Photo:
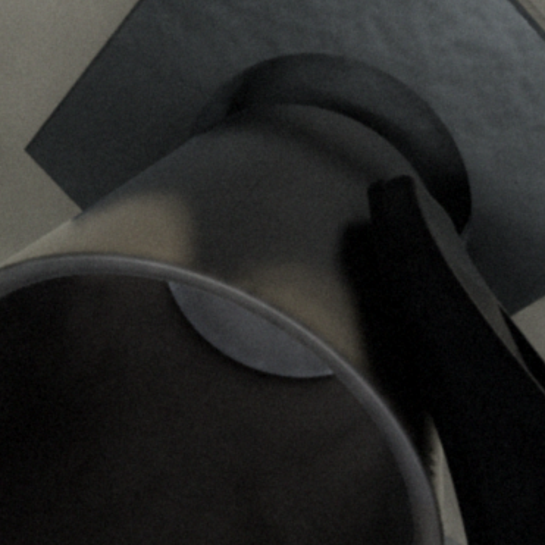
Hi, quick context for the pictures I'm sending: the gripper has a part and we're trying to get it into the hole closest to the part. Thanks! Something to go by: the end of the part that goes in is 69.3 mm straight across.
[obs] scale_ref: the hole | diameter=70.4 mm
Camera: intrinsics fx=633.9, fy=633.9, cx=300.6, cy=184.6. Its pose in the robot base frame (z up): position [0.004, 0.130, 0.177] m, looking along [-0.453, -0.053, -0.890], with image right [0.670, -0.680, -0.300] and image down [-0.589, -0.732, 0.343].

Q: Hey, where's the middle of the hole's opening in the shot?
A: (316, 204)
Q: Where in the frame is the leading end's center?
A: (292, 249)
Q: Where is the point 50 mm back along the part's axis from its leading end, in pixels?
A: (225, 373)
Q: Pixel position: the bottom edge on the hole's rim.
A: (315, 331)
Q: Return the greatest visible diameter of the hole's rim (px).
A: 301 px
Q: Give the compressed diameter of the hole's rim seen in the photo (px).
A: 267 px
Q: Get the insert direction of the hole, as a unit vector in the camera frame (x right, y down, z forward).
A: [0.30, -0.34, 0.89]
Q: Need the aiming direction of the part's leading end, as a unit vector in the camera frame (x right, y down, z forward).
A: [0.21, -0.31, 0.93]
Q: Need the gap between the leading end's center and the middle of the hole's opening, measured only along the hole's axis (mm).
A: 5 mm
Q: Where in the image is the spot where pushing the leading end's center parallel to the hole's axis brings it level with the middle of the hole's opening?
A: (298, 240)
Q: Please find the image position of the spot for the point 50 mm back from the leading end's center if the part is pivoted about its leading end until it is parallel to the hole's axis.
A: (198, 379)
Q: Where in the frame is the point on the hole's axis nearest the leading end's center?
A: (311, 211)
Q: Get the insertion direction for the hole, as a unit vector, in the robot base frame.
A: [0.00, 0.00, -1.00]
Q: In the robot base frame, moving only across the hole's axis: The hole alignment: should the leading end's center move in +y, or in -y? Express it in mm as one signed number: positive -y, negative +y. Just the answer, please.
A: -4
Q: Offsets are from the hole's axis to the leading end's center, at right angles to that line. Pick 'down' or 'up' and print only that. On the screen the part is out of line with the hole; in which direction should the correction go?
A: up
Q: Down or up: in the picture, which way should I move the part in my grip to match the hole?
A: up
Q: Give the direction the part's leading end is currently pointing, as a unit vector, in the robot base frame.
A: [-0.10, 0.04, -0.99]
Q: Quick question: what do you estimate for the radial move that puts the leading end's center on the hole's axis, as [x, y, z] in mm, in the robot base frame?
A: [10.5, 4.0, 0.0]
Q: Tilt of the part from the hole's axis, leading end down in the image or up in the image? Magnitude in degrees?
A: Down, 2°
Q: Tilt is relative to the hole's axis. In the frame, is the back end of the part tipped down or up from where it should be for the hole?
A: up
